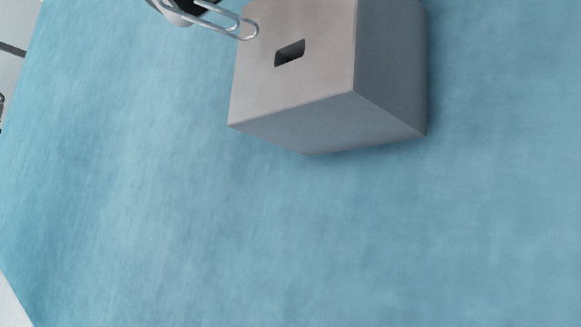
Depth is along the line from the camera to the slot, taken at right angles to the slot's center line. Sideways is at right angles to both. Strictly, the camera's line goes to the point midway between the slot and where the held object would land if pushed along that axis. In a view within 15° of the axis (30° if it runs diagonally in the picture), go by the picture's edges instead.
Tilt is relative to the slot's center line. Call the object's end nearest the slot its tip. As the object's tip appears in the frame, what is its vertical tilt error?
Tip tilted up

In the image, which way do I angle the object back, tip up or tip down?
Tip down

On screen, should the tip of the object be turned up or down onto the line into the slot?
down

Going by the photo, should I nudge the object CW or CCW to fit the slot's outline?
Nudge it 15° CW.
